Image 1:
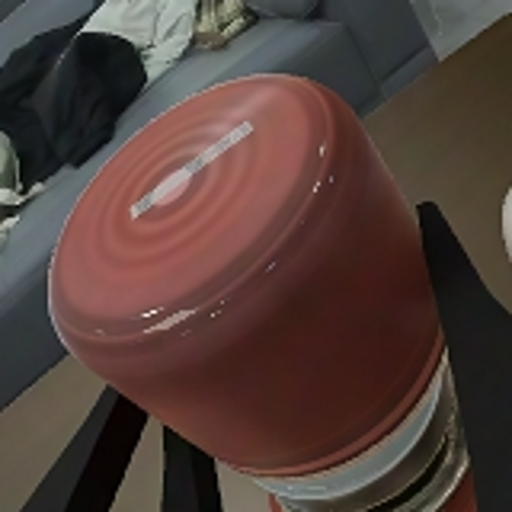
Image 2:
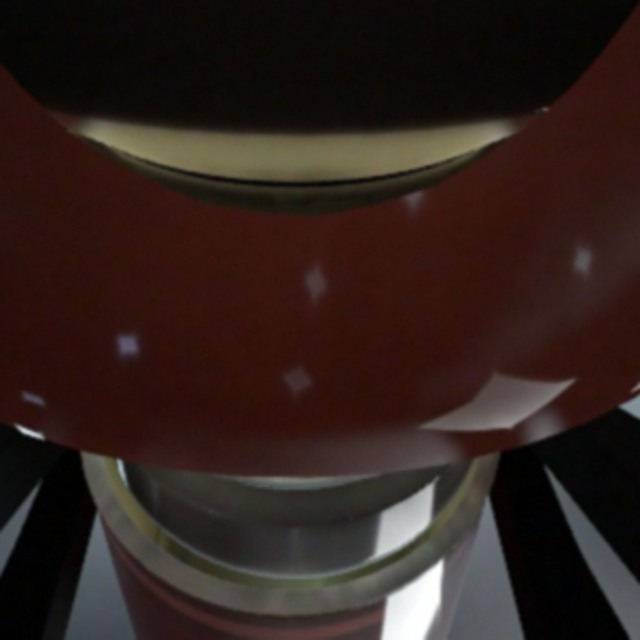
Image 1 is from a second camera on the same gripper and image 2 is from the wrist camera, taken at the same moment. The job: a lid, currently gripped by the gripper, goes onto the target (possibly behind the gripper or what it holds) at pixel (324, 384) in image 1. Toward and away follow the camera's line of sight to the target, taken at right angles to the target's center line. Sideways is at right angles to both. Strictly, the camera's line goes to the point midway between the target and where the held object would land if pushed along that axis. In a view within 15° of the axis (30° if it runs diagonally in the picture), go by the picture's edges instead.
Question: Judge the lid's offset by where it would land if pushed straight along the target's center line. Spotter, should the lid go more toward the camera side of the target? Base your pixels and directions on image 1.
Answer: Yes

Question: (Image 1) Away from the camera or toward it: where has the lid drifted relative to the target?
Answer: Away from it

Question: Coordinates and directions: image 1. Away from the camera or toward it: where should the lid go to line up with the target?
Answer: Toward it

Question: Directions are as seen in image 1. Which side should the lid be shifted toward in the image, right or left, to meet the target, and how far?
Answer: Left, 3.4 mm

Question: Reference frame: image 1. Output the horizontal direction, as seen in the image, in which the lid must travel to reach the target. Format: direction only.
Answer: left

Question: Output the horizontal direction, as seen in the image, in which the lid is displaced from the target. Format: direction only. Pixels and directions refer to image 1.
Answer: right

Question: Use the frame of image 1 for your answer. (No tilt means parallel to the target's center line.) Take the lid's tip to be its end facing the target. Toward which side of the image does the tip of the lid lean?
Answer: Right

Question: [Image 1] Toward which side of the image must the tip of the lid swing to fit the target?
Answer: Left

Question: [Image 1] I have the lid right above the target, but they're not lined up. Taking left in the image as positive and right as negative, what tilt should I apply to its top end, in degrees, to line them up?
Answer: -2°

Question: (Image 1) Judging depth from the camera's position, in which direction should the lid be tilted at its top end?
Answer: Away from the camera's position

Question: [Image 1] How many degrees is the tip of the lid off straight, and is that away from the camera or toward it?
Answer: 3°, away from the camera

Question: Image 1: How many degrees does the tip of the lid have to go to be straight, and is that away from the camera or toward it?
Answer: 3°, toward the camera
